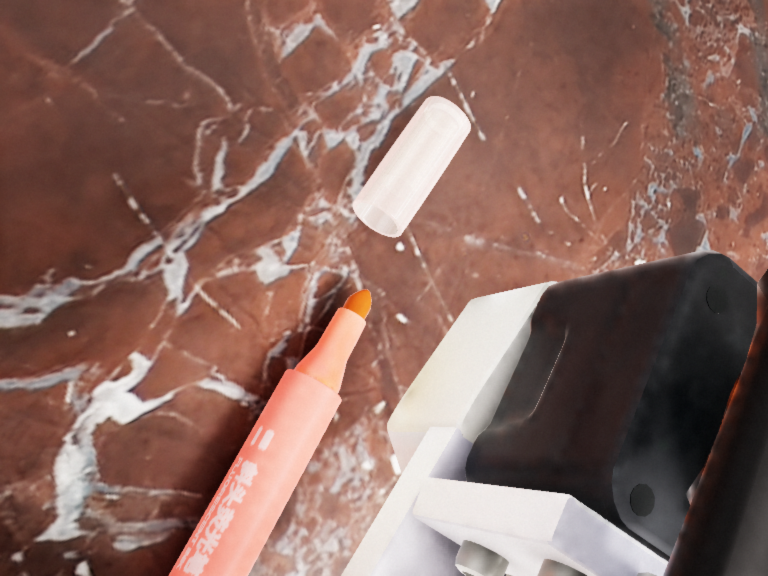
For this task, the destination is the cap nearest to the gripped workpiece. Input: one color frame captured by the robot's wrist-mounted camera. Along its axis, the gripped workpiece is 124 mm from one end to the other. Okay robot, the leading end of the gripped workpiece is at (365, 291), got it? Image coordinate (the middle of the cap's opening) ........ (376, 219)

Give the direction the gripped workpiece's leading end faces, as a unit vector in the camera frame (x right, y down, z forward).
[0.45, -0.83, 0.33]
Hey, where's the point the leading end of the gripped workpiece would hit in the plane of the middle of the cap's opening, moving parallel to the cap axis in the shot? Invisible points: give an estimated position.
(400, 238)
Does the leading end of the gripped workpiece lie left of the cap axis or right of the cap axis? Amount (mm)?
Right, 7.7 mm
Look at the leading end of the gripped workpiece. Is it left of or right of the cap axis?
Right
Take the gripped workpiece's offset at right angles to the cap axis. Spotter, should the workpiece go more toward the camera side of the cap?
Yes
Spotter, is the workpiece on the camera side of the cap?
No
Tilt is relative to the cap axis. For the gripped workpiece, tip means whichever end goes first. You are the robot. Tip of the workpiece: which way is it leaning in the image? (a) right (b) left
b
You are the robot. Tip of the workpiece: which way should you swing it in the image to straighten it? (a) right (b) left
a
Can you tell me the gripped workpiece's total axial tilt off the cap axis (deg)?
4 deg
